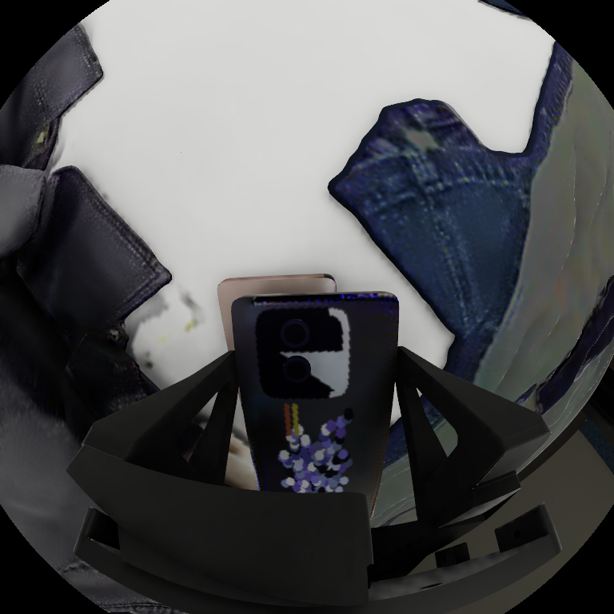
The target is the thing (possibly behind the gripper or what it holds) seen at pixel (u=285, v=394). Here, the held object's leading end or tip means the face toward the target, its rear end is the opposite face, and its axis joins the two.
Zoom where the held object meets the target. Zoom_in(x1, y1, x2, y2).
zoom_in(130, 160, 510, 540)
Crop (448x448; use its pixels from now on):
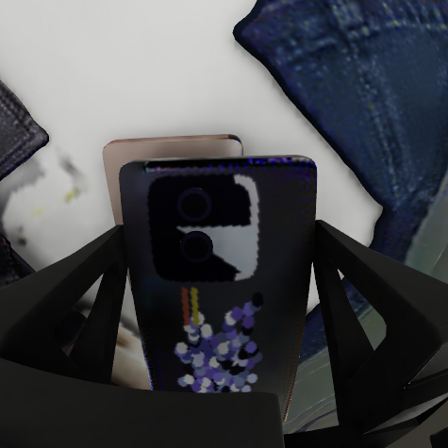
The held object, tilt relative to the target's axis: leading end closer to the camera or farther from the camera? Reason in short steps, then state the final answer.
Leading end at (221, 326)
10 mm back along its center line: (221, 340)
If it were straight, that would be at (221, 343)
The difference has a component of 2.7 px closer to the camera
At about 1.26 px/mm, that's 2.7 / 1.26 = 2.1 mm
Its rear end leans asin(2.1 / 10) = 12° that way, so its leading end points farther from the camera
Final answer: Farther
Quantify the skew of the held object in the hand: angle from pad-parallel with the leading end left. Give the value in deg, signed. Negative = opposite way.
0
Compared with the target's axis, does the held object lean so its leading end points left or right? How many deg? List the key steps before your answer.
Leading end at (221, 326)
10 mm back along its center line: (221, 340)
If it were straight, that would be at (221, 343)
The difference has a component of 0.4 px left
At about 2.21 px/mm, that's 0.4 / 2.21 = 0.2 mm
Its rear end leans asin(0.2 / 10) = 1° that way, so its leading end points right
Final answer: 1° right
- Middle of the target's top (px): (182, 276)
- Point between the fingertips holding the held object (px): (219, 235)
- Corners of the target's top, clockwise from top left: (99, 144), (243, 137), (240, 353), (148, 351)
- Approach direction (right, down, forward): [0.03, -0.36, 0.93]
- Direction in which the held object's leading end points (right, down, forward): [0.03, -0.15, 0.99]
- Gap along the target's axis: 38.5 mm
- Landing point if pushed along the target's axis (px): (221, 276)
